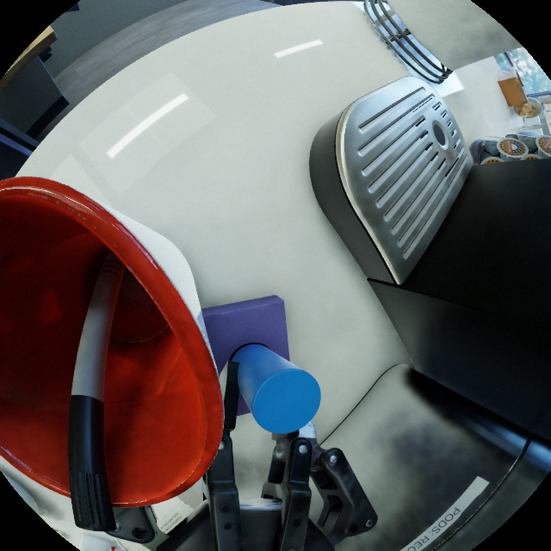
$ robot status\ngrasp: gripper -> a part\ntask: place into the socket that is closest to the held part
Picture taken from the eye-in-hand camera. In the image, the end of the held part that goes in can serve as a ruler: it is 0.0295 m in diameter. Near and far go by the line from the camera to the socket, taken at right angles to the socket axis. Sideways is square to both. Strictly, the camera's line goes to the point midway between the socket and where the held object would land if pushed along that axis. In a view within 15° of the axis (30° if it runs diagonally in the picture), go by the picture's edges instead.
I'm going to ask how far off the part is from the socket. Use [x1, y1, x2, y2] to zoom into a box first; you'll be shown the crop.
[160, 310, 360, 510]
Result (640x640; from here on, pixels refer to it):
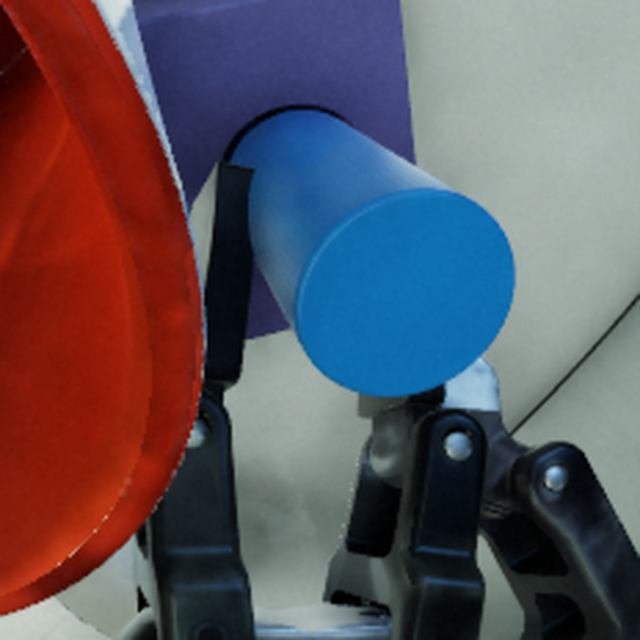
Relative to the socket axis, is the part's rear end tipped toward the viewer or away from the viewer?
toward
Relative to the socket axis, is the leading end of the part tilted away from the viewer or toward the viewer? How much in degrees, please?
away, 14 degrees
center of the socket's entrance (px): (294, 171)
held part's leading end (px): (300, 182)
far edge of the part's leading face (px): (333, 240)
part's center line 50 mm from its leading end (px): (385, 276)
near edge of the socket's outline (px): (263, 112)
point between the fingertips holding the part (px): (316, 202)
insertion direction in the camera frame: [-0.34, -0.15, 0.93]
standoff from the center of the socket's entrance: 4.7 mm
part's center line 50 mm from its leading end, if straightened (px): (393, 348)
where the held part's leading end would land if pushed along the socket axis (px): (294, 170)
